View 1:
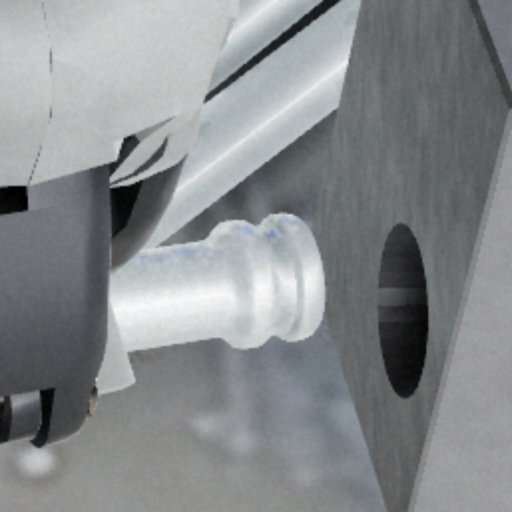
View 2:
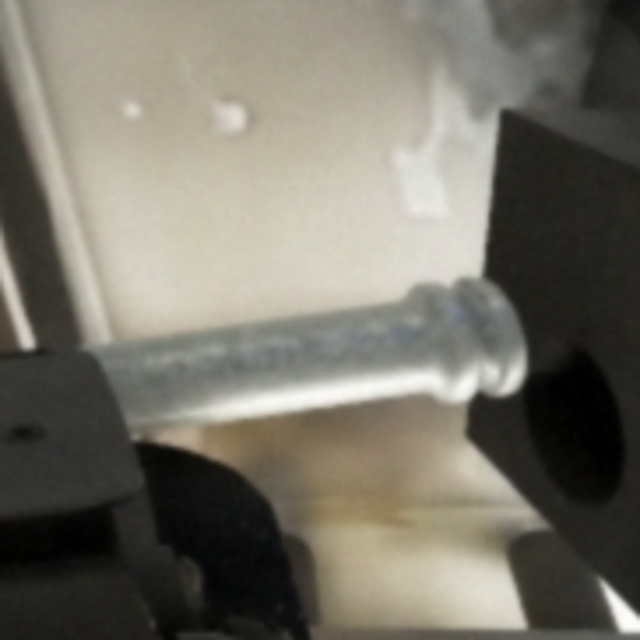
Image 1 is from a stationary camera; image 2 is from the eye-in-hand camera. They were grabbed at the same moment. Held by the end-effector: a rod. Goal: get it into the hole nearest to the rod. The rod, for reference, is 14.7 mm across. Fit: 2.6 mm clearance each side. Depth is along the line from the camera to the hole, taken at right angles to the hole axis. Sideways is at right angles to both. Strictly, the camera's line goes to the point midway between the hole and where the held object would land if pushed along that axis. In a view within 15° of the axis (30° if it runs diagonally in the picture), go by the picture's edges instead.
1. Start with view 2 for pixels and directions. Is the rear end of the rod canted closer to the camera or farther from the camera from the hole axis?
farther
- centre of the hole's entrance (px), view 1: (402,310)
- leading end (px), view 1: (302,275)
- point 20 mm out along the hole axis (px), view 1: (233,315)
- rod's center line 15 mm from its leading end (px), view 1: (182,293)
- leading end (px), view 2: (497,333)
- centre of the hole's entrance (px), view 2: (570,420)
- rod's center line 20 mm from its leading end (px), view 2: (348,354)
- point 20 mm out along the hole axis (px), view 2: (423,420)
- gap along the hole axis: 9.1 mm
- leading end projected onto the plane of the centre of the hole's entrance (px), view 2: (563,333)
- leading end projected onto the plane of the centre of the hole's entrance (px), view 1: (377,273)

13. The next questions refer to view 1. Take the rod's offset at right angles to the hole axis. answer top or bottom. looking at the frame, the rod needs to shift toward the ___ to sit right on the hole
bottom
